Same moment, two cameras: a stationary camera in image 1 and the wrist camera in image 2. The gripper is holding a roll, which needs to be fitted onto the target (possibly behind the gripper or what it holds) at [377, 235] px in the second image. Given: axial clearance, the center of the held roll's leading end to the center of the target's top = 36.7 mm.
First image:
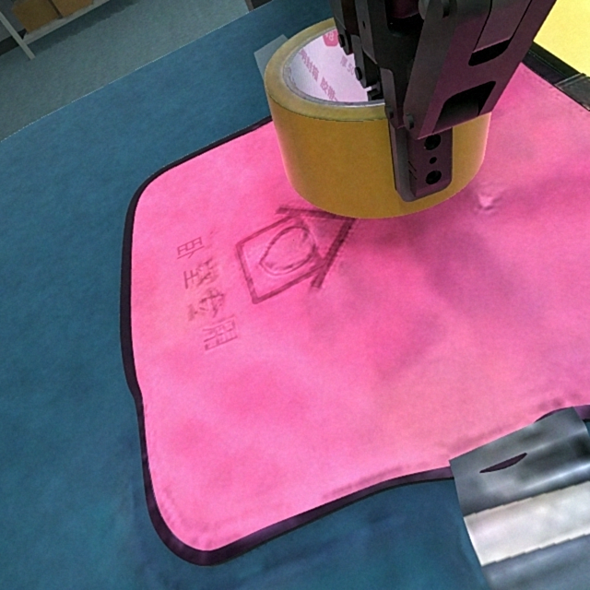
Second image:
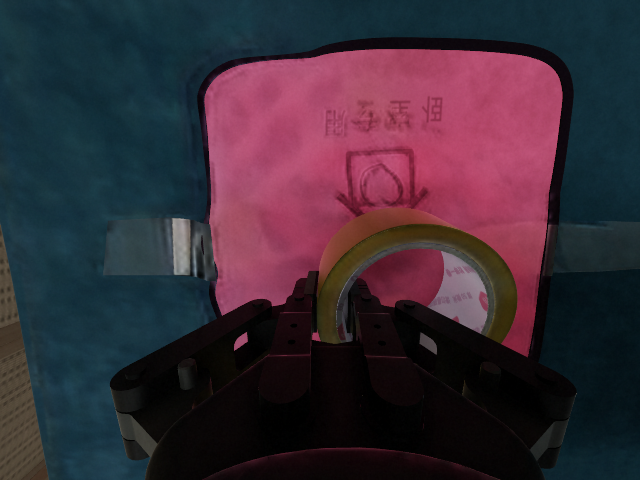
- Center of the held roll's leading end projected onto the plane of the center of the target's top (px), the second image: (379, 263)
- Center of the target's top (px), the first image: (352, 223)
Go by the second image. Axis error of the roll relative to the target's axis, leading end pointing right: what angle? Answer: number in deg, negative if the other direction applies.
1
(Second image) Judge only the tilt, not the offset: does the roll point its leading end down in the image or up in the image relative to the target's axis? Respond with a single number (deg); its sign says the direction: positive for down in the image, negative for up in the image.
-9
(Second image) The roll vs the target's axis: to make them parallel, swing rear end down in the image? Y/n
No
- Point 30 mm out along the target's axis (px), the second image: (386, 240)
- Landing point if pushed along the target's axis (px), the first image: (390, 203)
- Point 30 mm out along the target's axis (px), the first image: (338, 183)
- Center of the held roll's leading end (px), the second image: (391, 275)
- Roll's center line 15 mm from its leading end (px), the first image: (376, 125)
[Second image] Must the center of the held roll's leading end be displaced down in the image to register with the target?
No
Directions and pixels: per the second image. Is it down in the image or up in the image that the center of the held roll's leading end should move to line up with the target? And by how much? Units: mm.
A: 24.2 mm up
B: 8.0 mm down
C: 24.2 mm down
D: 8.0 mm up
A
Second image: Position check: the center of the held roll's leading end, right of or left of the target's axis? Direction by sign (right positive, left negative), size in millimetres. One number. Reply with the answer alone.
2.3
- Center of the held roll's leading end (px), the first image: (377, 151)
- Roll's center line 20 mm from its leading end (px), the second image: (399, 288)
